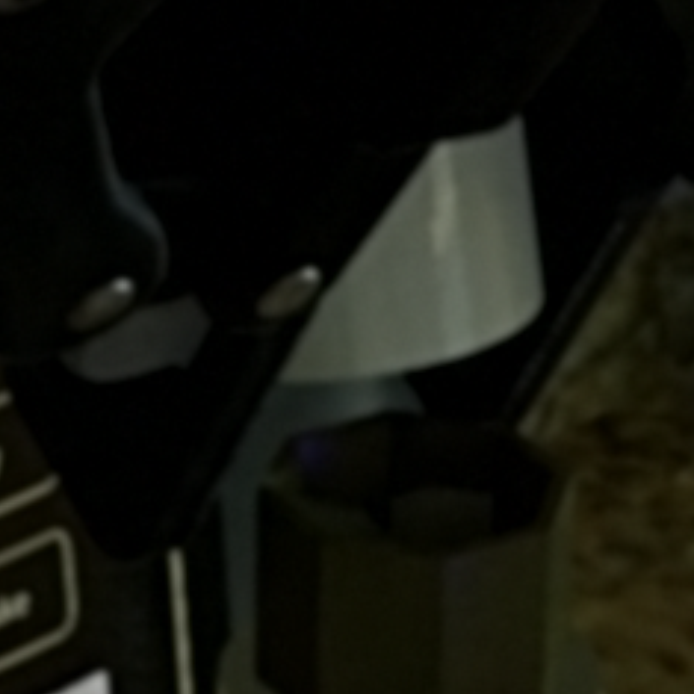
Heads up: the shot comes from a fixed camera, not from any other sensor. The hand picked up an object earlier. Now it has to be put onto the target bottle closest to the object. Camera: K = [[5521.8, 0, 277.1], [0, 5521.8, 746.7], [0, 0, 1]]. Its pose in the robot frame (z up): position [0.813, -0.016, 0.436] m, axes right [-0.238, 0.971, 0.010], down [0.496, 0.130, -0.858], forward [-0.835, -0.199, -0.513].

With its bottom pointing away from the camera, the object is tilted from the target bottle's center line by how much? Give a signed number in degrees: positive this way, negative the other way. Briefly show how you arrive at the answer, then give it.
If it were straight, the object would be seen about 64° from end-on
It's seen about 72° from end-on
Its upper end leans 72 - 64 = 8° farther from the camera, so its bottom points closer to the camera
=> -8
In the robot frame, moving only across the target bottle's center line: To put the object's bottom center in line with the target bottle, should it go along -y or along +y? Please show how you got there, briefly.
Move right ≈ 5.8 mm, along [-0.21, 0.98, 0.00]
Move farther from the camera ≈ -4.4 mm, along [-0.98, -0.21, 0.00]
y: 5.8 × 0.98 + -4.4 × -0.21 = 6.6 mm
=> +y
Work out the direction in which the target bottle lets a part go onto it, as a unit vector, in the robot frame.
[0.00, 0.00, -1.00]
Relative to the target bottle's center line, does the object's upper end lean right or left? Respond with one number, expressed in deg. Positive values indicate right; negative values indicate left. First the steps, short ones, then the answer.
Bottom at (346, 316)
10 mm back along its center line: (331, 193)
If it were straight, that would be at (348, 199)
The difference has a component of 16.9 px left
At about 12.95 px/mm, that's 16.9 / 12.95 = 1.3 mm
Its upper end leans asin(1.3 / 10) = 7° that way, so its bottom points right
=> -7
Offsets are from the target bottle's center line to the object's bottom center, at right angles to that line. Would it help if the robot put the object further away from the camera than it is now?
No
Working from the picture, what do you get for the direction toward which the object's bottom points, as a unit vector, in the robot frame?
[0.12, 0.16, -0.98]
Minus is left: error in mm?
-5.8 mm
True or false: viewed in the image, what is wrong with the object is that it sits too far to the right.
False
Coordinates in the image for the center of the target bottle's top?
(416, 483)
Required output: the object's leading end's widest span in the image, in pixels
392
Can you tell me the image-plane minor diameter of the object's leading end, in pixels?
119
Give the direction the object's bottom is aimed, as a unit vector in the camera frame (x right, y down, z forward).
[0.12, 0.92, 0.37]
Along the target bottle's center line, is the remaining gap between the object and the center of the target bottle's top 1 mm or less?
No
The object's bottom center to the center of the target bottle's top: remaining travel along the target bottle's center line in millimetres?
12.3 mm
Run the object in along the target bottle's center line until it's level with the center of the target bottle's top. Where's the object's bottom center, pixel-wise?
(343, 455)
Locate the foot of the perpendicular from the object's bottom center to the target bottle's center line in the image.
(420, 342)
